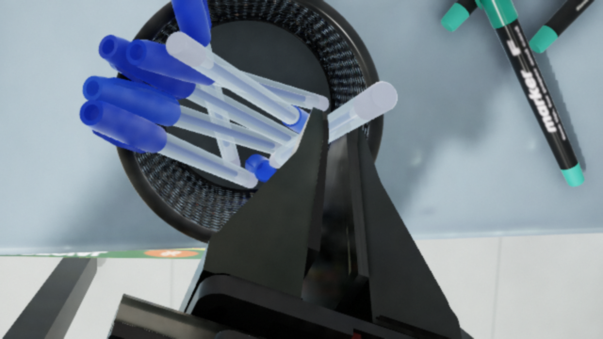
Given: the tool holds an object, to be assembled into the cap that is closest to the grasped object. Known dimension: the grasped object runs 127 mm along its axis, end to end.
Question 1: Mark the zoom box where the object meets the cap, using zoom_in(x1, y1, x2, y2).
zoom_in(240, 130, 340, 230)
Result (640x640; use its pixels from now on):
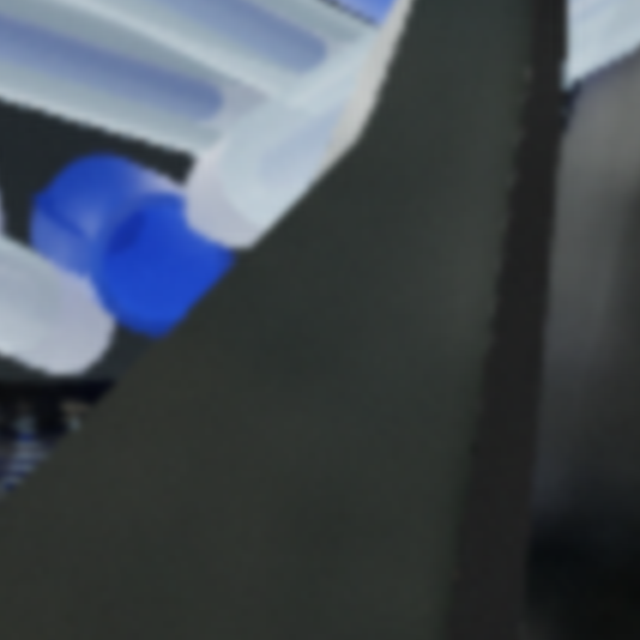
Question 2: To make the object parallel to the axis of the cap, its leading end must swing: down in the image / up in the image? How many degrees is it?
up, 13°
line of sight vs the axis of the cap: 9°
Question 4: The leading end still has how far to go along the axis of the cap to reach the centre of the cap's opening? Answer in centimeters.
Can't tell exactly when looking along the axis: probably 0.00 to 1.30 cm. A side view would settle it.
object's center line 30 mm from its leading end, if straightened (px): [252, 271]
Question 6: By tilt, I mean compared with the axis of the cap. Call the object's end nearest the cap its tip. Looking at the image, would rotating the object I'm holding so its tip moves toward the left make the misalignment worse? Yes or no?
Yes
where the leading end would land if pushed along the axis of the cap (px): [187, 222]
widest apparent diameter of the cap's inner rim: 117 px
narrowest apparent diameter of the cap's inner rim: 114 px
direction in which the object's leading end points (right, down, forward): [-0.26, 0.13, 0.96]
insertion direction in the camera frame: [-0.17, -0.10, 0.98]
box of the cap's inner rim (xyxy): [104, 205, 219, 320]
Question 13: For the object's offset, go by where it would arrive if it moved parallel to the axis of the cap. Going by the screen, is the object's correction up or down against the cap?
The correction is down on the screen.
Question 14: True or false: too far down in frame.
False
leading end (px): [189, 223]
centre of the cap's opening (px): [161, 263]
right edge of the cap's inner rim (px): [219, 262]
